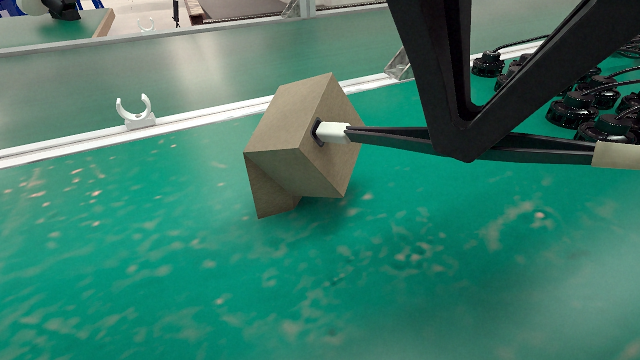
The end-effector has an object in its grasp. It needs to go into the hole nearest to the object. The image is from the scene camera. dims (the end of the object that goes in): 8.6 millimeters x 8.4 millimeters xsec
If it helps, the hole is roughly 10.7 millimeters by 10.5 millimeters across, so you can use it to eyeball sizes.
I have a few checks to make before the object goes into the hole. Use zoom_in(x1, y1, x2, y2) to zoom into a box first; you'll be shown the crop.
zoom_in(290, 80, 390, 180)
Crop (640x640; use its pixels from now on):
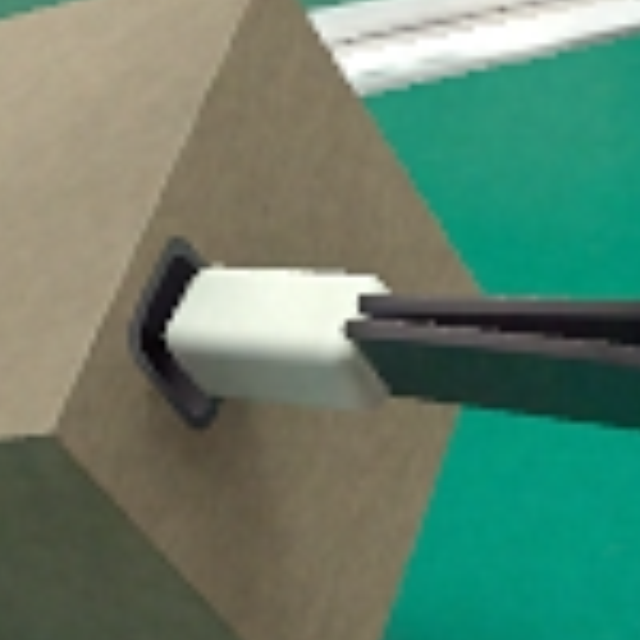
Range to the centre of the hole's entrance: 16.1 cm
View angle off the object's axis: 48.1°

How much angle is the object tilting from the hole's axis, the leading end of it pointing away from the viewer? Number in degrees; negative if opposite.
5.4
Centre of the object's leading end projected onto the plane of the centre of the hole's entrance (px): (190, 332)
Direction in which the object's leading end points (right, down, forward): [-0.74, -0.17, 0.65]

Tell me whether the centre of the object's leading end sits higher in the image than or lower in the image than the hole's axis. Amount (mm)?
0 mm

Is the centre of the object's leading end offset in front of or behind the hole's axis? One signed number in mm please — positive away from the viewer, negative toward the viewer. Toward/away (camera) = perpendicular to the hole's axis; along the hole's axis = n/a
0
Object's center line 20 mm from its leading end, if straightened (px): (406, 306)
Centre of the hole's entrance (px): (189, 334)
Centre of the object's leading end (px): (199, 331)
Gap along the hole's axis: 1 mm
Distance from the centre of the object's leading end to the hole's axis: 0 mm
